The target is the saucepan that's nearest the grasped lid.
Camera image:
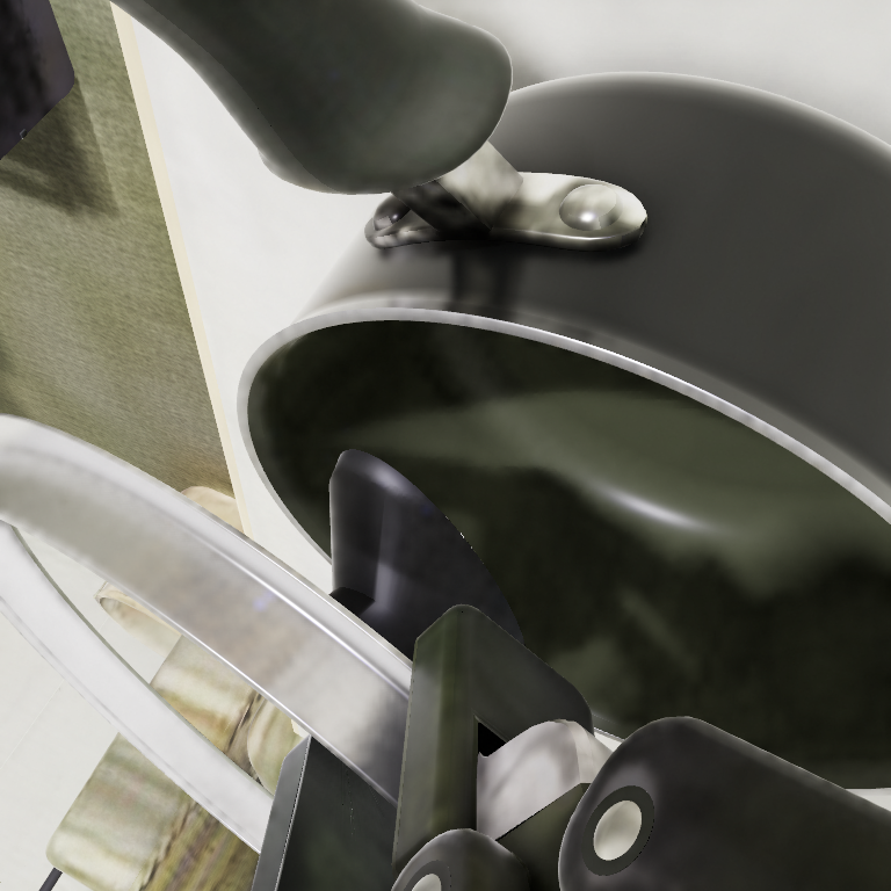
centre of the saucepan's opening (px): (575,594)
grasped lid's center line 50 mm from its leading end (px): (271,777)
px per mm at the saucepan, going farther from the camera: 2.1
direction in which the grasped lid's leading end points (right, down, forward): [0.57, -0.67, 0.47]
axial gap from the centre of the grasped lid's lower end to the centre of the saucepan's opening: 5.4 mm
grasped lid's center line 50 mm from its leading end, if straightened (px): (307,804)
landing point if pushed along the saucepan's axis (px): (453,541)

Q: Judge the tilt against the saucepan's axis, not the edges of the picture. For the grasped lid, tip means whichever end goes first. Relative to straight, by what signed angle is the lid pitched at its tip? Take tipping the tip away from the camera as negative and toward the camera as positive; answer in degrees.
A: -2°

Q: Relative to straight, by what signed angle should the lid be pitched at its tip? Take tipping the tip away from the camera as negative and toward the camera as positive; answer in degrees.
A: +2°

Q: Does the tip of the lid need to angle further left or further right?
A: Further left

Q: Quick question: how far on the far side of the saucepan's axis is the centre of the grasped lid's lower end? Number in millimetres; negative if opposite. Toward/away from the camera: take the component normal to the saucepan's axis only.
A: 4.9

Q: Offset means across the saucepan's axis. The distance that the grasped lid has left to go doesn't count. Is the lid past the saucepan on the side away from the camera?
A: Yes
